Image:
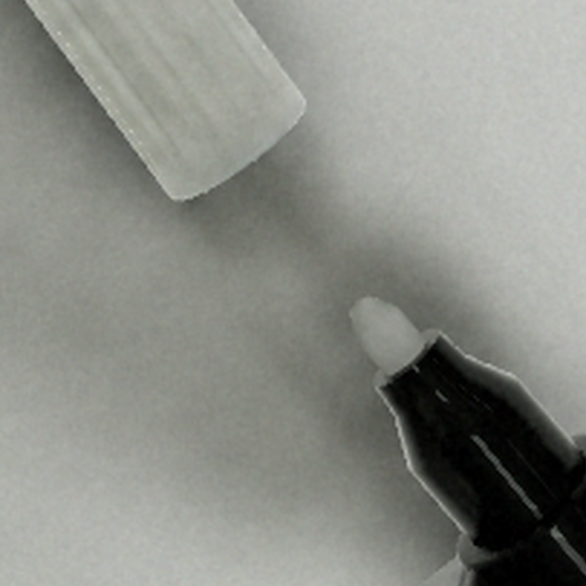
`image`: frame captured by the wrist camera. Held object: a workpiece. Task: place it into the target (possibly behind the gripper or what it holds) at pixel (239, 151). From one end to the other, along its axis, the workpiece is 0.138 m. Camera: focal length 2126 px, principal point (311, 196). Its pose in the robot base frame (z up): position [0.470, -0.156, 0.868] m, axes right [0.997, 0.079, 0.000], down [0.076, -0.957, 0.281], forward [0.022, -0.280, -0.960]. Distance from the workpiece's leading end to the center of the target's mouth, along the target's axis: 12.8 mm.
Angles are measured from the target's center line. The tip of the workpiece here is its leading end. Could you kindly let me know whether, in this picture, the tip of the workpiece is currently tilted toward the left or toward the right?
The tip is tilted toward the left.
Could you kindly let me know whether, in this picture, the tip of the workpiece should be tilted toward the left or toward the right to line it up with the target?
The tip should be tilted toward the right.
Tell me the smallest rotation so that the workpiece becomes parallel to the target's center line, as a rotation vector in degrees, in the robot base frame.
[2, 1, -5]
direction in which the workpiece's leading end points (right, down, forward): [-0.64, -0.74, -0.18]
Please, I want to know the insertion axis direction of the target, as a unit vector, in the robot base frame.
[-0.64, 0.77, 0.00]
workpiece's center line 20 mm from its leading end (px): (518, 487)
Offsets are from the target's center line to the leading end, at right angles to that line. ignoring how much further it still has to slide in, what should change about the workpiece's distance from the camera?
make it farther
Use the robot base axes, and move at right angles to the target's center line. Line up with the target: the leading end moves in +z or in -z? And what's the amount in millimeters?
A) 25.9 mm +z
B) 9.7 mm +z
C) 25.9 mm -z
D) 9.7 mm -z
D
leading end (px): (356, 300)
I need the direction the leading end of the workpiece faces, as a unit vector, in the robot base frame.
[-0.70, 0.71, -0.03]
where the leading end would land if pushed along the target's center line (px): (259, 168)
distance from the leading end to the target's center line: 9.9 mm
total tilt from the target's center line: 6 degrees
